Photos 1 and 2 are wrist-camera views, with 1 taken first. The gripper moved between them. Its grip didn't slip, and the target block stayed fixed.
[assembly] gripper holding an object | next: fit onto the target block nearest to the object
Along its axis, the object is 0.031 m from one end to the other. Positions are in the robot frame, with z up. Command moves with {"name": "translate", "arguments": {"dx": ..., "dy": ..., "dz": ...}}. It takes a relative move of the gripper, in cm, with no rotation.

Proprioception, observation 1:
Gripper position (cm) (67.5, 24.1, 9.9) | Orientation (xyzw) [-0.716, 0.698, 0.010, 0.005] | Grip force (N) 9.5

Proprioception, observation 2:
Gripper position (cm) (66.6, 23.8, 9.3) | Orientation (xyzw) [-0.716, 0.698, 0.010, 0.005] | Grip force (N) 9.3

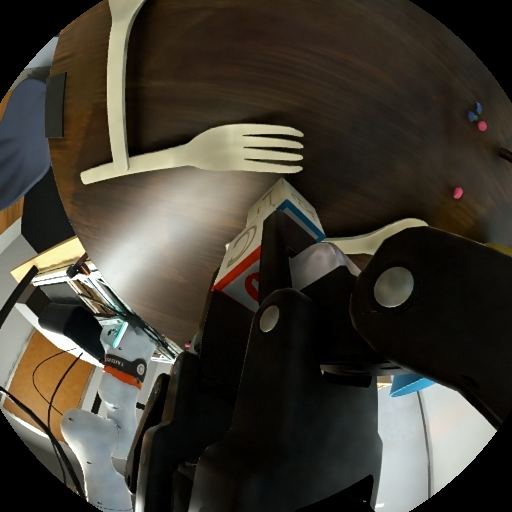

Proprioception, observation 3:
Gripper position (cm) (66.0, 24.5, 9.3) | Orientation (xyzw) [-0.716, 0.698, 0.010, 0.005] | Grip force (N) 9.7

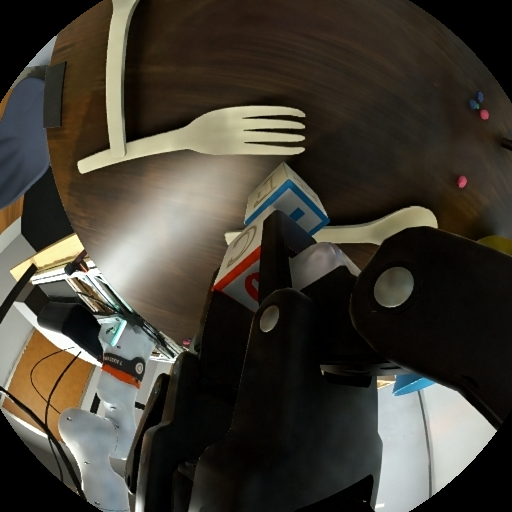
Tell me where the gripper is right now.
(66.0, 24.5, 9.3)
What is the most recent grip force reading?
9.7 N
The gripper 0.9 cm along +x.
{"name": "translate", "arguments": {"dx": 0.9, "dy": 0.0, "dz": 0.0}}
